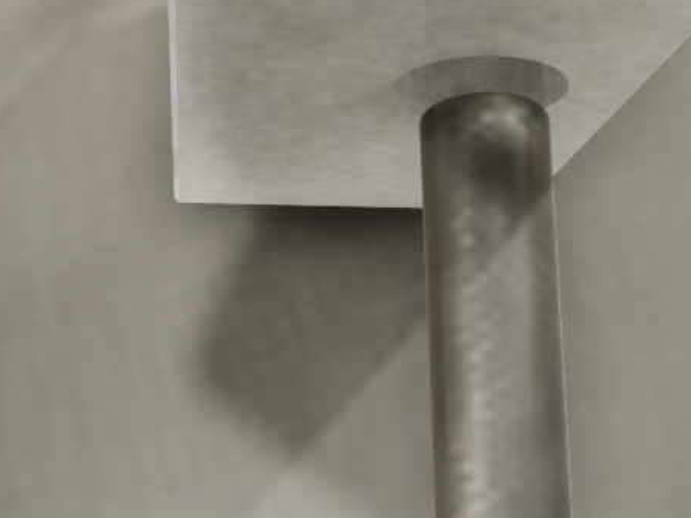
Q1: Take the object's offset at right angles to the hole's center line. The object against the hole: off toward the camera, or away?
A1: toward the camera
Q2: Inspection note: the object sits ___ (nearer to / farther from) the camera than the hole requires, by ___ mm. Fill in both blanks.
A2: Nearer to, 2.6 mm
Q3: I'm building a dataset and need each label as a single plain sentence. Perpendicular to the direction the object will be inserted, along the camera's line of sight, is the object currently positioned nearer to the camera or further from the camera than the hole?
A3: It is positioned nearer to the camera.
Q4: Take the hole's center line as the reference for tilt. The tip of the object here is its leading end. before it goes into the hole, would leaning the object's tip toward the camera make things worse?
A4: no
